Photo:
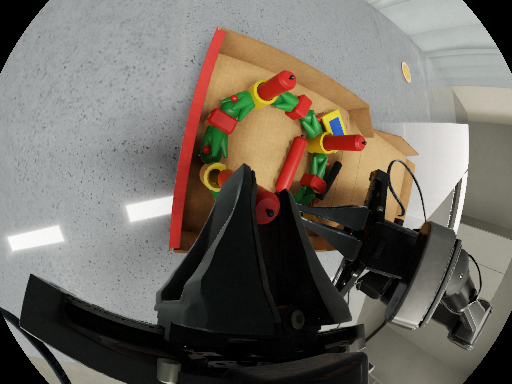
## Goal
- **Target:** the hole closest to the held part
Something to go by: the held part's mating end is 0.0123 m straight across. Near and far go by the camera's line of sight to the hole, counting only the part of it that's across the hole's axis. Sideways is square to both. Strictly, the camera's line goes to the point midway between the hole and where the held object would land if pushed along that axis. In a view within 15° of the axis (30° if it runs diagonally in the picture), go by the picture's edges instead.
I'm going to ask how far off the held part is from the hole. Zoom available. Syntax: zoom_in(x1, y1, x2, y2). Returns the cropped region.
zoom_in(180, 120, 280, 220)
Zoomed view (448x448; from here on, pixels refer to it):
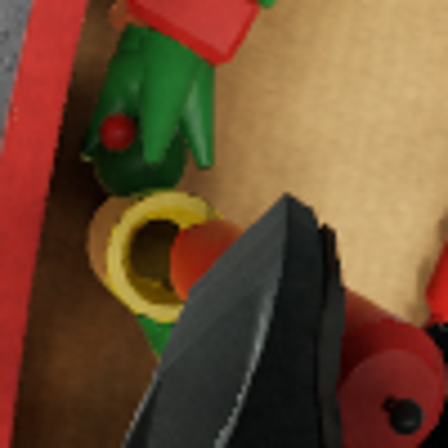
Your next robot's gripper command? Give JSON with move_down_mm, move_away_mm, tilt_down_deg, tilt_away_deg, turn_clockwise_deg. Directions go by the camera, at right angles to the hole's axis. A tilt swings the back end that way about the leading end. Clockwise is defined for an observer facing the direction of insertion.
{"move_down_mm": 2.7, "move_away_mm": -4.2, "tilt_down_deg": -4, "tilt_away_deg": -1, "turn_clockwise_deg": 0}
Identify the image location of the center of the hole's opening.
[171, 256]
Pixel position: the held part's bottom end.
[201, 254]
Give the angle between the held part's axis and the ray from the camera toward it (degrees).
18°
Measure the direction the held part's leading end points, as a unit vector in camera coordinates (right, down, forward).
[-0.38, -0.26, 0.89]
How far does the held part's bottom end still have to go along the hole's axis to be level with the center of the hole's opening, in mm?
Hard to tell when looking along the axis: about 0 to 10 mm. A side view would help.
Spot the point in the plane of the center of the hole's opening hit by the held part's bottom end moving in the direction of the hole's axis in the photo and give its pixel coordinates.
[197, 252]
